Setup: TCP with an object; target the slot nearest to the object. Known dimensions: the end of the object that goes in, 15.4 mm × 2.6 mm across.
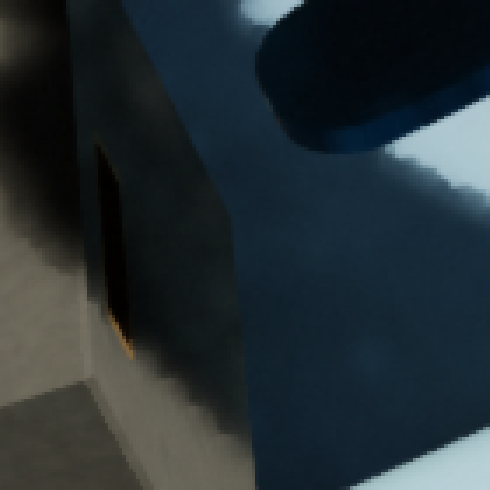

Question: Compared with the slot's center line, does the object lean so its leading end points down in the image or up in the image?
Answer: Down

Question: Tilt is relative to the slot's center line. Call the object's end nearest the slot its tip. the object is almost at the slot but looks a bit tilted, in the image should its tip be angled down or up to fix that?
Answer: its tip should be angled up.

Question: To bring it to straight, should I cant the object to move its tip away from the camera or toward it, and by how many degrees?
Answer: Tip away from the camera, 13°

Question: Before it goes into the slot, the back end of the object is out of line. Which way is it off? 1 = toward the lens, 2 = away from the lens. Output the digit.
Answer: 2

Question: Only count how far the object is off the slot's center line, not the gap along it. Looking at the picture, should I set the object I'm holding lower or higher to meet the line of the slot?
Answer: lower

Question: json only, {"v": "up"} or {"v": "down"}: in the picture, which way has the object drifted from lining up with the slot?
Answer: {"v": "up"}
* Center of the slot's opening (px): [113, 244]
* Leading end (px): [269, 106]
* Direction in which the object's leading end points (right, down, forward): [-0.90, 0.43, 0.04]
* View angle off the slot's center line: 78°
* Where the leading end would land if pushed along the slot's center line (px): [89, 166]
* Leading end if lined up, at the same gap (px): [293, 184]
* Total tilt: 15°
